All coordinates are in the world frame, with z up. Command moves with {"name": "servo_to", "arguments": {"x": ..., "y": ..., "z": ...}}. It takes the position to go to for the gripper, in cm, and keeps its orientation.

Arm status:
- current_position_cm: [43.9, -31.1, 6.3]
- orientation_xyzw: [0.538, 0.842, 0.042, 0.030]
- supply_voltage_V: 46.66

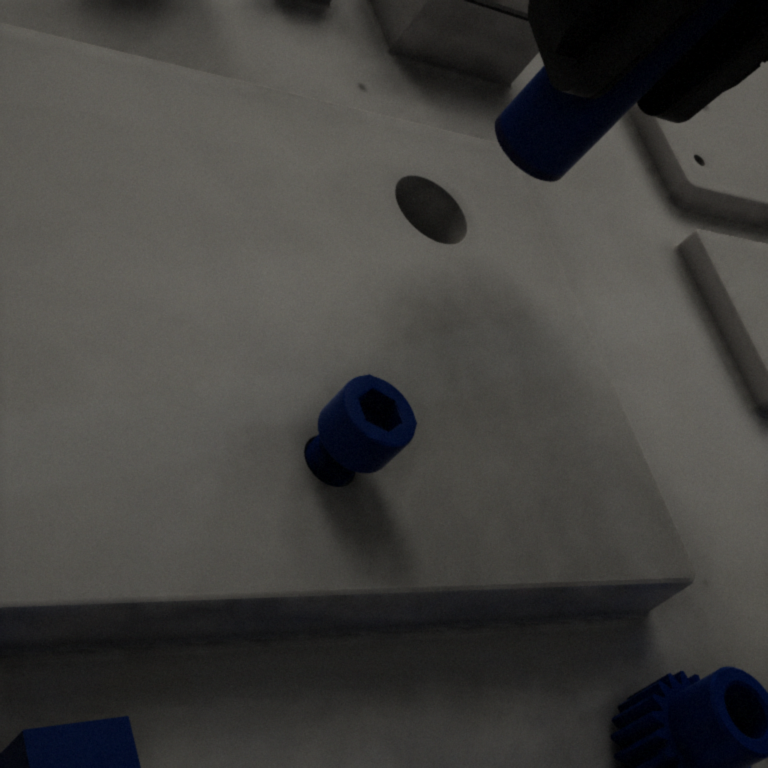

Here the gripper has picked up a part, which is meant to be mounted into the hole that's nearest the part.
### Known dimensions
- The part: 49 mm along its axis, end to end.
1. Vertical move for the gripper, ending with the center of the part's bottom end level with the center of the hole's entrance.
{"name": "servo_to", "arguments": {"x": 43.9, "y": -31.1, "z": 3.9}}
